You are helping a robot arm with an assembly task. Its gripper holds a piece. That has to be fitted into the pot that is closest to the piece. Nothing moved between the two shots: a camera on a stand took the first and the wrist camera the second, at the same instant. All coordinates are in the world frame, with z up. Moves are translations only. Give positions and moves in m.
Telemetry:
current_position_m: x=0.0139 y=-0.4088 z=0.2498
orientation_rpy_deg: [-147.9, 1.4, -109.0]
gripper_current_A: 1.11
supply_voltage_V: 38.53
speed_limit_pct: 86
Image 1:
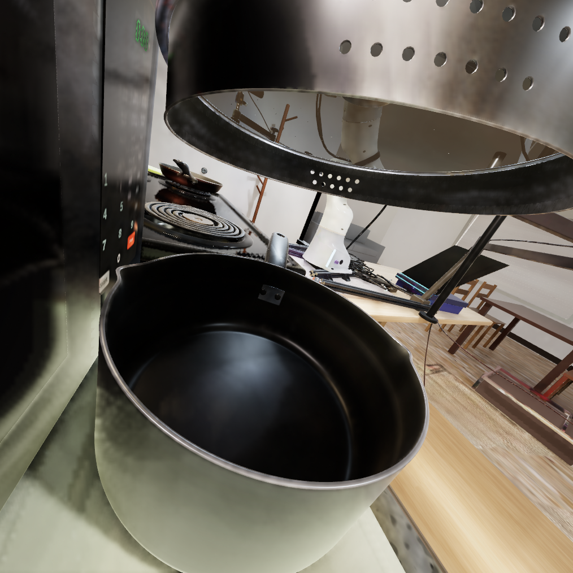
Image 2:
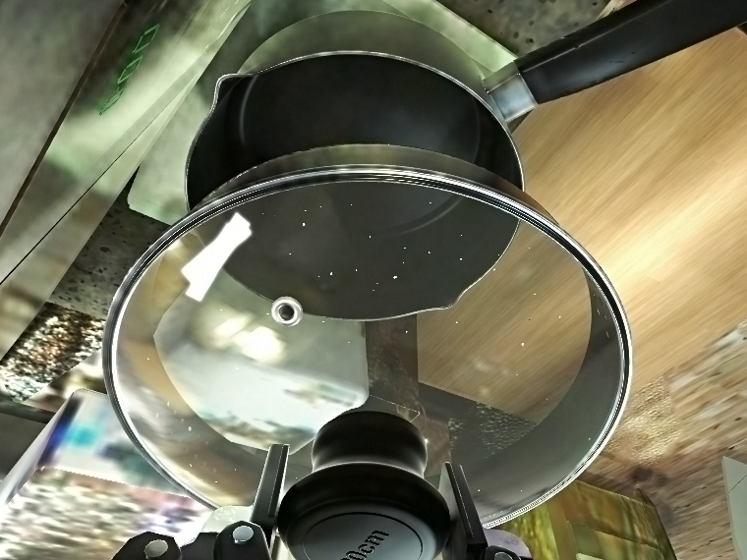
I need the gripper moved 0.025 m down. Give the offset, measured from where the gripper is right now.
x=0.0000 y=0.0000 z=-0.0250
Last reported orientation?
[-147.9, 1.4, -109.0]
